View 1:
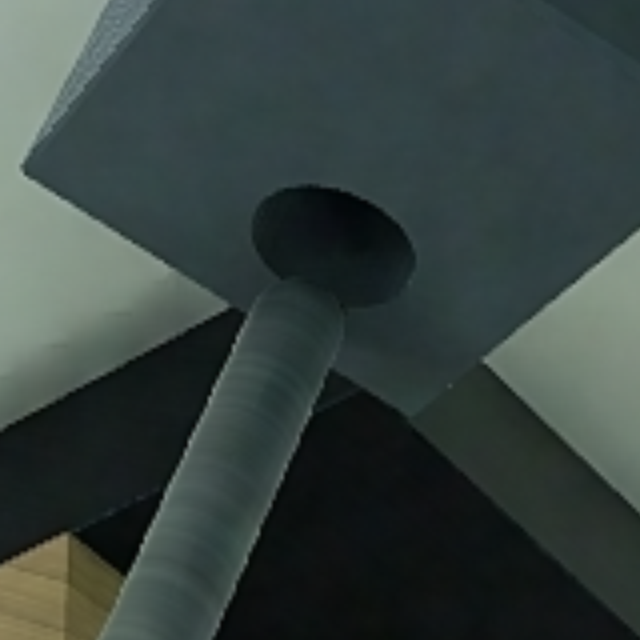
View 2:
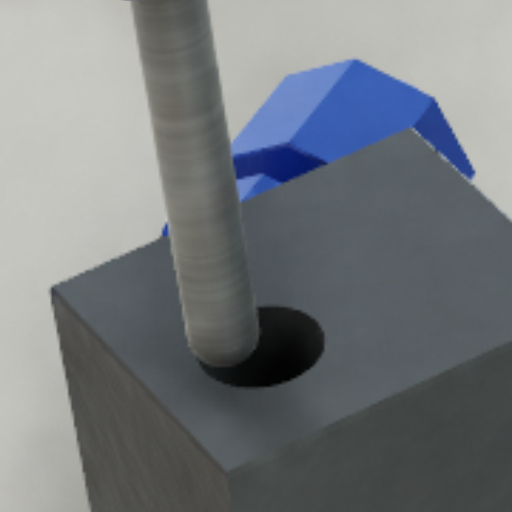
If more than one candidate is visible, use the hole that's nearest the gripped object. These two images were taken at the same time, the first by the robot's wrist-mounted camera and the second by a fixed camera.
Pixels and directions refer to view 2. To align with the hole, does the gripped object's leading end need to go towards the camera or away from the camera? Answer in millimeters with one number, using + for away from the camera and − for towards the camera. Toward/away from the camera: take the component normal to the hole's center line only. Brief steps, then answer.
View 2: leading end at (227, 359), hole at (260, 346)
View 1: leading end at (311, 291), hole at (332, 247)
Let g be the gap along the axis, d the offset away from view 2's camera, and s the offset to the right in view 2
s ≈ -2.9 mm
In view 2 it looks -0.6 mm out along the axis: 0.78 g + 0.63 d = -0.6
In view 1 it looks 3.1 mm out along the axis: 0.76 g - 0.41 d - 0.5 s = 3.1
Solving: g = 1.0 mm, d = -2.2 mm
=> 2.2
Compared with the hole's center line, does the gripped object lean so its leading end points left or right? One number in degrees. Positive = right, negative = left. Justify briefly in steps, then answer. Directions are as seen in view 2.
Leading end at (227, 359)
30 mm back along its center line: (179, 64)
If it were straight, that would be at (180, 64)
The difference has a component of 1.4 px left
At about 12.72 px/mm, that's 1.4 / 12.72 = 0.1 mm
Its back end leans asin(0.1 / 30) = 0° that way
=> 0
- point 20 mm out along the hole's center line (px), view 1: (228, 487)
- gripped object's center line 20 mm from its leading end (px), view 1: (205, 529)
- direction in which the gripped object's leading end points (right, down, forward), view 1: [0.41, -0.74, 0.53]
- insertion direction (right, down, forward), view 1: [0.40, -0.74, 0.53]
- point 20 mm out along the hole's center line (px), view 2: (231, 154)
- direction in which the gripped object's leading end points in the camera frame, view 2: [0.12, 0.75, 0.65]
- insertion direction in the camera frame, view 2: [0.12, 0.74, 0.66]
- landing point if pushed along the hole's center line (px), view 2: (229, 368)
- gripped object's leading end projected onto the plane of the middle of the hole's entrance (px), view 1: (316, 280)
